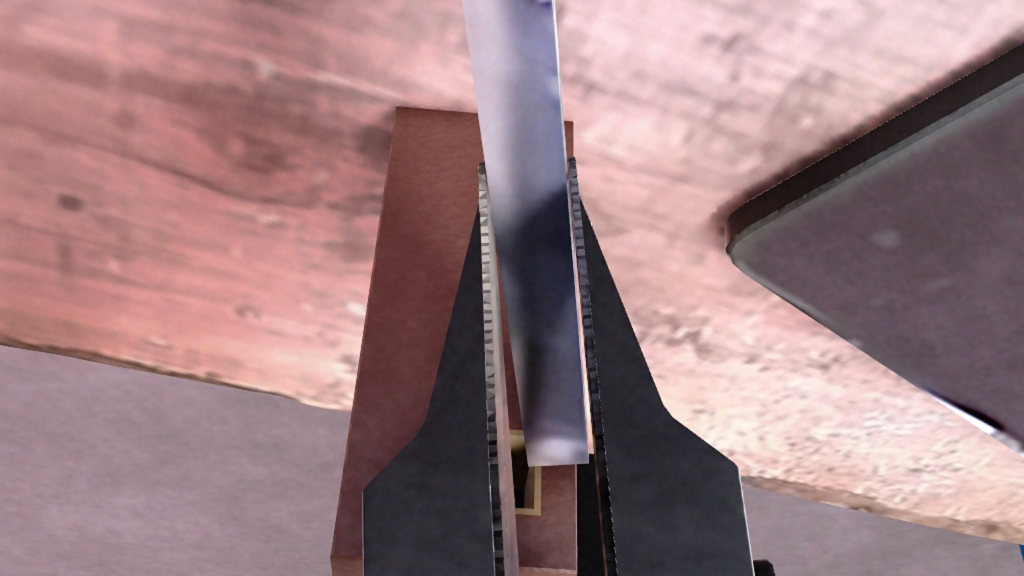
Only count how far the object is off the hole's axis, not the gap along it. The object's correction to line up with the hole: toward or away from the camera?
Toward
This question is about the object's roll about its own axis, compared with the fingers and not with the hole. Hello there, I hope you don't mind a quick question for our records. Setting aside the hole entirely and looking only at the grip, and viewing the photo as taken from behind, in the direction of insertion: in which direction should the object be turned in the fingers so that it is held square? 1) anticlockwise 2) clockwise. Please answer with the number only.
1
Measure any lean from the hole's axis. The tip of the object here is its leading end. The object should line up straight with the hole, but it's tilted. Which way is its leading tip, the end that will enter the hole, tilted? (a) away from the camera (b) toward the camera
b
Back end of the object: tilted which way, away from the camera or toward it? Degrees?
Away from the camera, 8°
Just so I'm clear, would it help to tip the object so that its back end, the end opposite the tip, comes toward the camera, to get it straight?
Yes
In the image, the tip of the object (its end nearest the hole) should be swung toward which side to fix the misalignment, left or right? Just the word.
left
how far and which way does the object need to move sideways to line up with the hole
7.7 mm left
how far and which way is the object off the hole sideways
7.7 mm right
